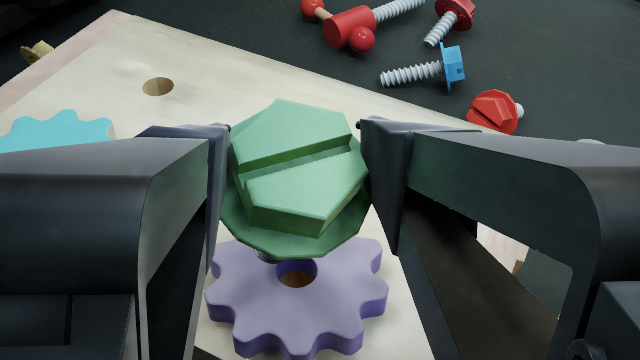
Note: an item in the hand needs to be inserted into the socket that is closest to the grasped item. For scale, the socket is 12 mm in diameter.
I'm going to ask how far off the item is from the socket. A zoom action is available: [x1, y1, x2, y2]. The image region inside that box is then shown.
[170, 70, 430, 330]
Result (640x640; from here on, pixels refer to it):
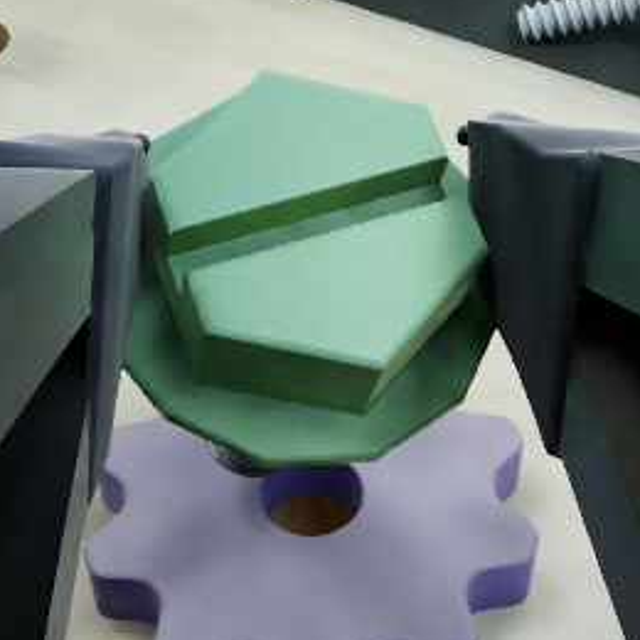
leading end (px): (249, 430)
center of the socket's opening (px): (311, 492)
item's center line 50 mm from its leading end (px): (302, 251)
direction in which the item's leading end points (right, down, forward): [-0.16, 0.39, 0.91]
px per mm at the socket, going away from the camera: 7.1
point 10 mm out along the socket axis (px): (310, 438)
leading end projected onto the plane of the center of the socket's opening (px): (251, 472)
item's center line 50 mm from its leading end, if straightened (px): (228, 84)

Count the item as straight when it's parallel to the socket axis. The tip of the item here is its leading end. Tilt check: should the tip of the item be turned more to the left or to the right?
right

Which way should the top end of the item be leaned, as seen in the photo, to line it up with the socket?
Left

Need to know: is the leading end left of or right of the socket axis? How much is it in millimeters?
left, 6.8 mm

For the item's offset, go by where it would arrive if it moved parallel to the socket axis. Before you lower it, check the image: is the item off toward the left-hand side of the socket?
Yes

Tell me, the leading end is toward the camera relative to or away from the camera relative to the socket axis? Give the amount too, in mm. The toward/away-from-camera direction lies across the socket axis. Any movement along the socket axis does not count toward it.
away, 3.3 mm

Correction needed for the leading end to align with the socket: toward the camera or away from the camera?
toward

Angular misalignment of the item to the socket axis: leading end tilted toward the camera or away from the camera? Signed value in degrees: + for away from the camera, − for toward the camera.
21
